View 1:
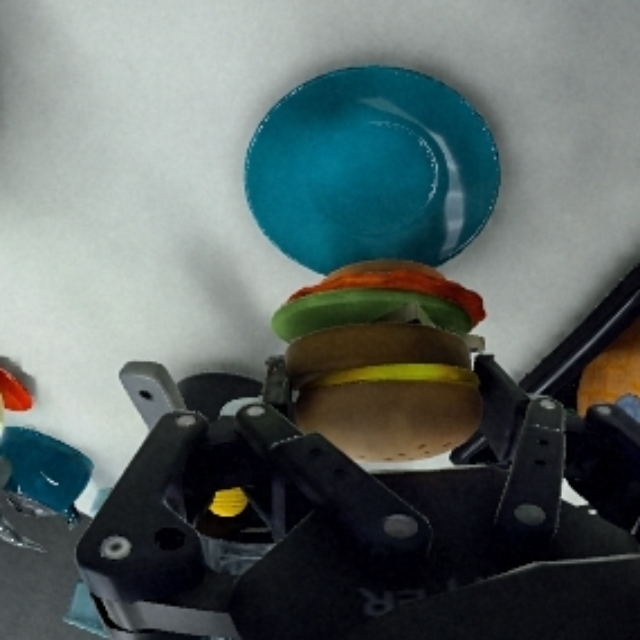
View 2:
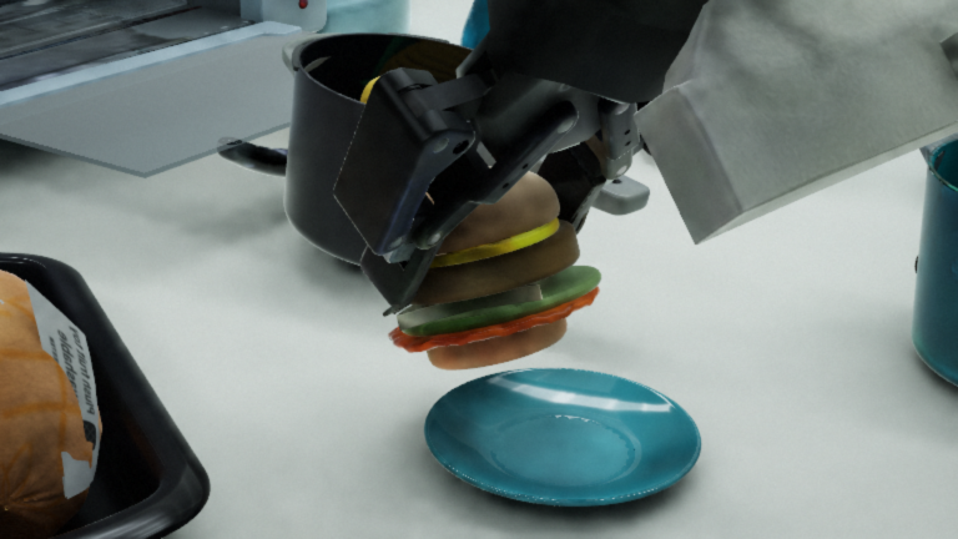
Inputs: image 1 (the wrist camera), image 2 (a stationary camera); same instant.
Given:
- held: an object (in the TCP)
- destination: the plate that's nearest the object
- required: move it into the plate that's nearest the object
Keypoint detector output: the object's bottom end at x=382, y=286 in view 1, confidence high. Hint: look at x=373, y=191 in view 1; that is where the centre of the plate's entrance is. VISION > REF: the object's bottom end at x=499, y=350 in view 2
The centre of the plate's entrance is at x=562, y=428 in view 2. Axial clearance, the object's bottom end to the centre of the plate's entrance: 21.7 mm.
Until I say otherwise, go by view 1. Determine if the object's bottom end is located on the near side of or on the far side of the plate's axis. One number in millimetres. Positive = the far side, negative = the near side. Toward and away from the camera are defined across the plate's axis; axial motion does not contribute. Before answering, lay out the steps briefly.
View 1: leading end at x=382, y=286, plate at x=373, y=191
View 2: leading end at x=499, y=350, plate at x=562, y=428
Let g be the gap along the axis, d the offset away from view 1's camera, and s the offset to the right in view 1
s ≈ 0.6 mm
In view 1 it looks 36.6 mm out along the axis: 0.56 g + 0.83 d = 36.6
In view 2 it looks 27.0 mm out along the axis: 0.88 g + 0.28 d - 0.39 s = 27.0
Solving: g = 21.5 mm, d = 29.6 mm
So: 29.6

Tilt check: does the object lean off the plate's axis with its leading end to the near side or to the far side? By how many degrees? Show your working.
If it were straight, the object would be seen about 46° from end-on
It's seen about 66° from end-on
Its tail end leans 66 - 46 = 20° to the far side, so its leading end points to the near side
So: Near side, 20°

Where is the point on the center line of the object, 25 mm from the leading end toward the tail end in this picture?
x=385, y=348

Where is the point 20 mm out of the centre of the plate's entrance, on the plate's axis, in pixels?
x=376, y=223

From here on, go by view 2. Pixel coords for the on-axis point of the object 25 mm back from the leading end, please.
x=483, y=285

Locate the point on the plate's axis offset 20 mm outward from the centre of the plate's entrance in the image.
x=565, y=379

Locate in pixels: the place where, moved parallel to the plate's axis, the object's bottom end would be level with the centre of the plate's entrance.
x=498, y=403

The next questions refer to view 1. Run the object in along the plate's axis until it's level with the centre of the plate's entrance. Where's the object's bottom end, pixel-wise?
x=379, y=249
